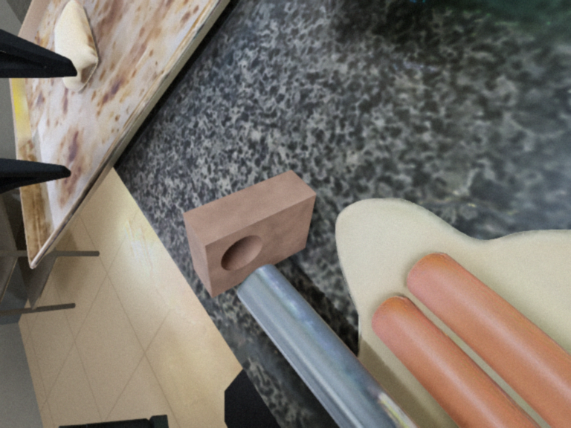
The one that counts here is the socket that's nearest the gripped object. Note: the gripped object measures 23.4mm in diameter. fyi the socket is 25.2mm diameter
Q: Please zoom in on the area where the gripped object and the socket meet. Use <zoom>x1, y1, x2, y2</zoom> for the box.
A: <zoom>90, 130, 380, 420</zoom>
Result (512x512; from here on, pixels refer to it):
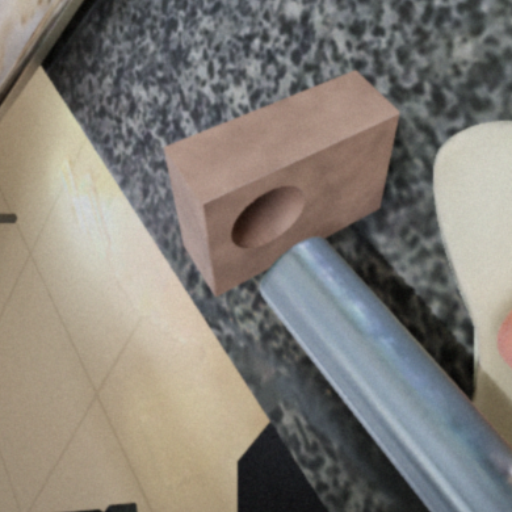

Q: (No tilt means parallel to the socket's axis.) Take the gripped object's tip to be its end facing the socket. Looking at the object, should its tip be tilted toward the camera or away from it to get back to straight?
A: away

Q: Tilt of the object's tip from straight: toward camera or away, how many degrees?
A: Toward, 4°

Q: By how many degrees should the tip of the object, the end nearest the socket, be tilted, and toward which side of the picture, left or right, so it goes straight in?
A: 3° to the right

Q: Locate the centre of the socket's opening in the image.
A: (269, 217)

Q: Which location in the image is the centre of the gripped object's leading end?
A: (293, 266)

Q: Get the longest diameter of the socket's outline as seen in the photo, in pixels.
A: 86 px

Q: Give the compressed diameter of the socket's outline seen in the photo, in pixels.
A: 43 px

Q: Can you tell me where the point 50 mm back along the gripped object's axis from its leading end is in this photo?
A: (416, 412)

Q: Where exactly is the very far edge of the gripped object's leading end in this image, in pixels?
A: (301, 277)

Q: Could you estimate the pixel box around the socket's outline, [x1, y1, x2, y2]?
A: [231, 185, 304, 248]

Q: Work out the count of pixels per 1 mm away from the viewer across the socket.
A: 1.7

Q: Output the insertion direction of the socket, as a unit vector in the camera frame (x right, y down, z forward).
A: [-0.58, -0.63, 0.52]

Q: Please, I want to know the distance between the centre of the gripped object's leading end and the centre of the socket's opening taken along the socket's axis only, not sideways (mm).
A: 17.3 mm

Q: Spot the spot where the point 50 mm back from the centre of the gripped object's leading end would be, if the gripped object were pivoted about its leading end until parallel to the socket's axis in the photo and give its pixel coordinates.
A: (405, 420)

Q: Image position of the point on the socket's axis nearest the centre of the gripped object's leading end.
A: (300, 260)

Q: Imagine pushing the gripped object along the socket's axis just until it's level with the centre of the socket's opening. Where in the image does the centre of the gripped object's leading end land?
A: (261, 223)
